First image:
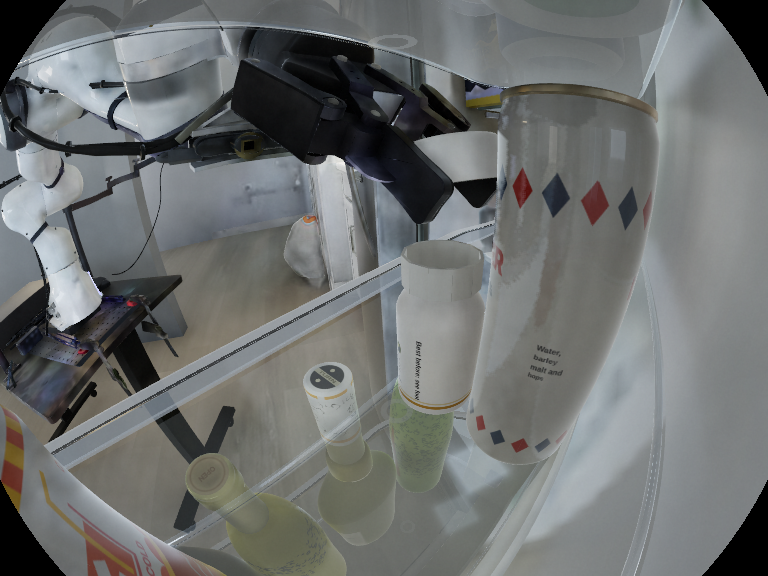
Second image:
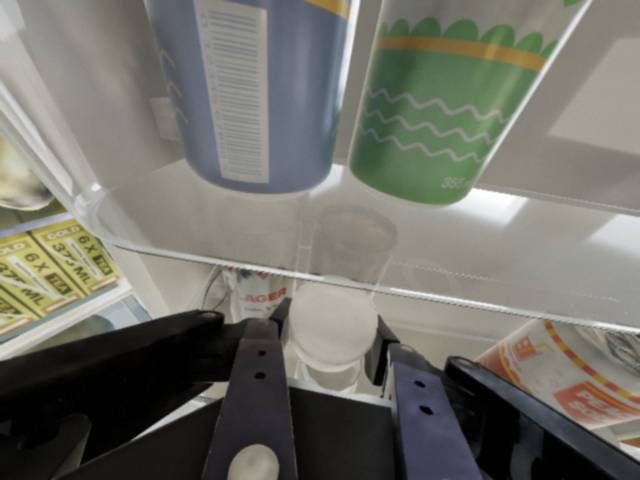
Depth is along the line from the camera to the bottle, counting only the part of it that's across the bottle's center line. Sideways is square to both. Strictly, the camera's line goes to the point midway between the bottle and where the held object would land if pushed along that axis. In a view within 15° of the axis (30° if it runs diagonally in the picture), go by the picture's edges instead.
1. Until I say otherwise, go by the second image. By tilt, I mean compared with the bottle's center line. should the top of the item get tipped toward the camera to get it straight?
no
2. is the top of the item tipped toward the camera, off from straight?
yes
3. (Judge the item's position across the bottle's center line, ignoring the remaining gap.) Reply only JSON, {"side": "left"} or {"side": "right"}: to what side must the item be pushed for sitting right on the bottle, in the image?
{"side": "right"}
